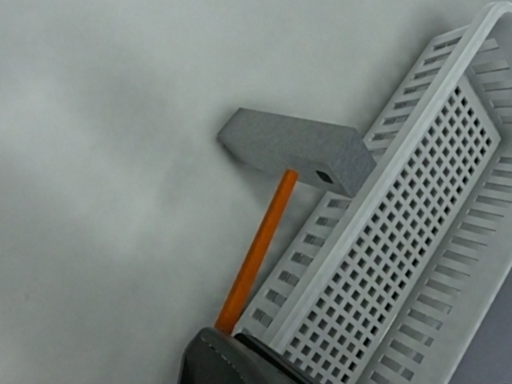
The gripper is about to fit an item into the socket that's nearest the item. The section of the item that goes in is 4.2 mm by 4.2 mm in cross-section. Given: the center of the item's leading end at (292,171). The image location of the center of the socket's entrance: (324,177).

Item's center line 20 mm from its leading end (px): (267,227)

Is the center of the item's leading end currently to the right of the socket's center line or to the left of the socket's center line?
Left

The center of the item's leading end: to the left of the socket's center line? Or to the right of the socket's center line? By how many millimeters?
9.5 mm left
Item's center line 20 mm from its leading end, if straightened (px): (255,219)

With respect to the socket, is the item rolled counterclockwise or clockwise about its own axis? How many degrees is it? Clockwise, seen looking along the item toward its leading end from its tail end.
Unclear from this view: probably between 7 deg counterclockwise and 43 deg counterclockwise. I'd look again from closer, or from another side.

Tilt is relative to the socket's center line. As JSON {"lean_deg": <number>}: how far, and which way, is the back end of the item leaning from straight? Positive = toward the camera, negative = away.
{"lean_deg": -8}

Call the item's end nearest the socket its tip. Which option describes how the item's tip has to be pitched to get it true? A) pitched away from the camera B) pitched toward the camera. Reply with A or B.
A

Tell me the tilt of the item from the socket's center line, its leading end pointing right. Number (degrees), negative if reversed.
-14

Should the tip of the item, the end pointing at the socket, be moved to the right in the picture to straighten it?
Yes
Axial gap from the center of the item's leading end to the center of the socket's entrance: 6.1 mm
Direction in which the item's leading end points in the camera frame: [0.40, -0.91, 0.13]
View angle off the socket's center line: 70 deg
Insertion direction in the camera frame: [0.59, -0.77, 0.27]

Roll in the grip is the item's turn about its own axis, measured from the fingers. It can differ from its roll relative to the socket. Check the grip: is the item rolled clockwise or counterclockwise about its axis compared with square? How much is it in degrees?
Unclear from this view: probably between 10 deg clockwise and 27 deg counterclockwise. I'd look again from closer, or from another side.
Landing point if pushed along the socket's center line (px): (303,157)
